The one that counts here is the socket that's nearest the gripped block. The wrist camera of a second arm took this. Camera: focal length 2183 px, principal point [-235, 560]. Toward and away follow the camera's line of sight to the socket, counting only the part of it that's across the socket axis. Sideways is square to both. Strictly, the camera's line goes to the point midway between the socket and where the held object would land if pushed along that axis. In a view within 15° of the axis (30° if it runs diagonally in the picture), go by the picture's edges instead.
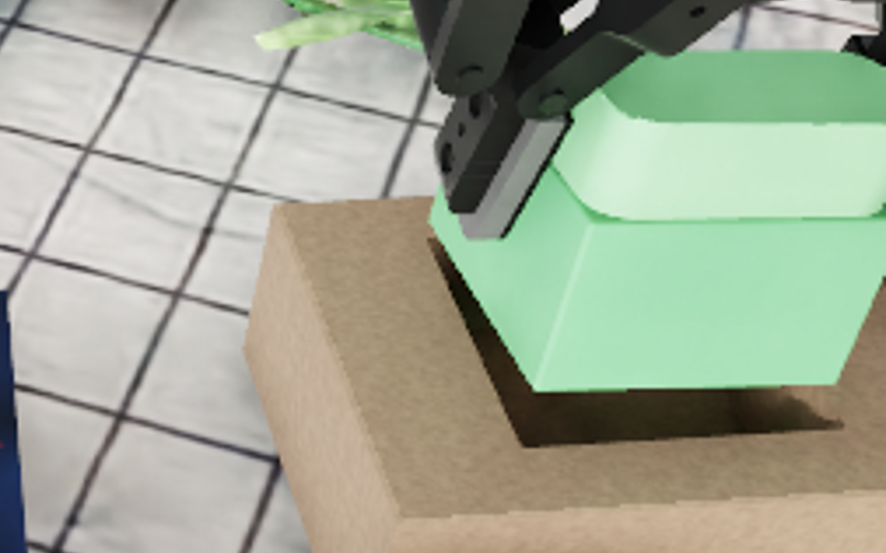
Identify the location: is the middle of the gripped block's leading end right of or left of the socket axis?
left
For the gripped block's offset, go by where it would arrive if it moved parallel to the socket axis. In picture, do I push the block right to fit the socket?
Yes
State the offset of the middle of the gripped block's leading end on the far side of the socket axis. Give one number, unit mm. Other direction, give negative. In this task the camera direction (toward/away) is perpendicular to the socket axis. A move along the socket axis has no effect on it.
-7.5
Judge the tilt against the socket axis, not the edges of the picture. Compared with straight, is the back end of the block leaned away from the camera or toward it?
Away from the camera
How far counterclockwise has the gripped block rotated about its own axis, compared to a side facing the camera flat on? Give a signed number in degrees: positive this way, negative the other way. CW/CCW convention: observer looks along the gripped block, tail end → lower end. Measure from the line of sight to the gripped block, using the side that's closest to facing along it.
32
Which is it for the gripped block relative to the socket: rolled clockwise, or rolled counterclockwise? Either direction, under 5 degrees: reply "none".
none
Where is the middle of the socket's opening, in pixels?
[626, 329]
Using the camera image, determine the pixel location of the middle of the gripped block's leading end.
[622, 299]
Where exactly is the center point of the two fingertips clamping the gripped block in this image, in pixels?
[635, 200]
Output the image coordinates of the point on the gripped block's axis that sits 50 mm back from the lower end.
[702, 79]
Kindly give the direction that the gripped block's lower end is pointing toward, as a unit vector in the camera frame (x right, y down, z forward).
[-0.05, 0.76, 0.65]
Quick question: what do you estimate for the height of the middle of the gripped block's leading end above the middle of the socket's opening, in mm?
12.8 mm
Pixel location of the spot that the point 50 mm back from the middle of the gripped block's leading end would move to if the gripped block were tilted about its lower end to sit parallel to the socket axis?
[698, 95]
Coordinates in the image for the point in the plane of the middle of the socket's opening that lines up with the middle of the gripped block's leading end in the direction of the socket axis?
[605, 346]
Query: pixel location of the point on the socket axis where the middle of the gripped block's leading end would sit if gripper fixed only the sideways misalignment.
[644, 282]
